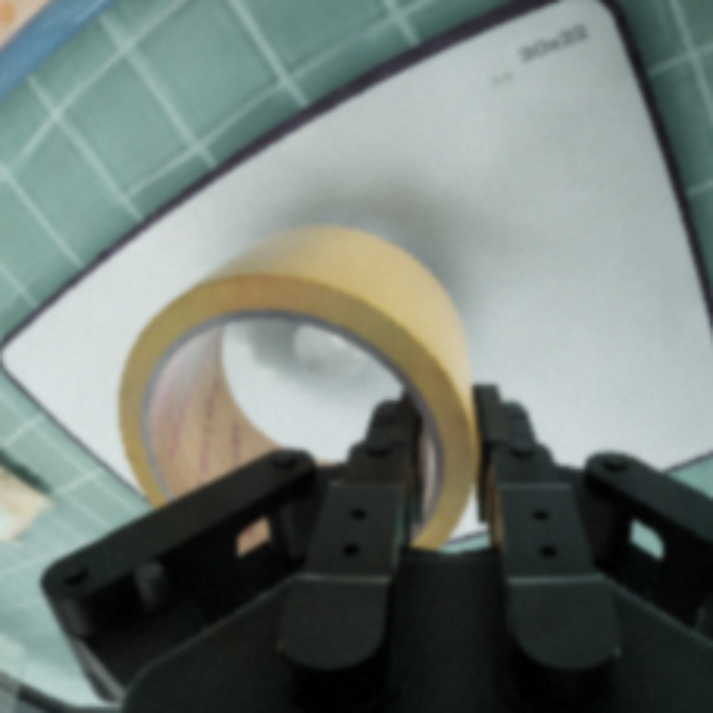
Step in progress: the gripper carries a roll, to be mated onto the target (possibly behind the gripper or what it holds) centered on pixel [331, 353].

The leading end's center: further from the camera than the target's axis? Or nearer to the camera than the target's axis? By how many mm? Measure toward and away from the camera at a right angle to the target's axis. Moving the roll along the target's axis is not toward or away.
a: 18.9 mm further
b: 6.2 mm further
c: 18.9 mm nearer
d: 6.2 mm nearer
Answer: d
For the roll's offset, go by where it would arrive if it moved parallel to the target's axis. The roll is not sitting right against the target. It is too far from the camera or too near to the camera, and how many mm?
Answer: Too near to the camera, by 6.2 mm.
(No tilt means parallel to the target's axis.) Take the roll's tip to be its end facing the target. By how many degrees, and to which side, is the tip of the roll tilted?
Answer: 5.7° to the right
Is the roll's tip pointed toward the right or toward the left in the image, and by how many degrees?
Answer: Toward the right, 5.7°
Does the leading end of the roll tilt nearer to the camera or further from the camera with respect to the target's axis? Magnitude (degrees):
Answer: further, 15.0°
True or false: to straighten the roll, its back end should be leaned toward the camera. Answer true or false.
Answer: false
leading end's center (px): (326, 367)
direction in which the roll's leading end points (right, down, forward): [-0.06, -0.39, 0.92]
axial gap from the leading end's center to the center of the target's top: 14.4 mm
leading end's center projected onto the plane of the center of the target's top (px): (333, 340)
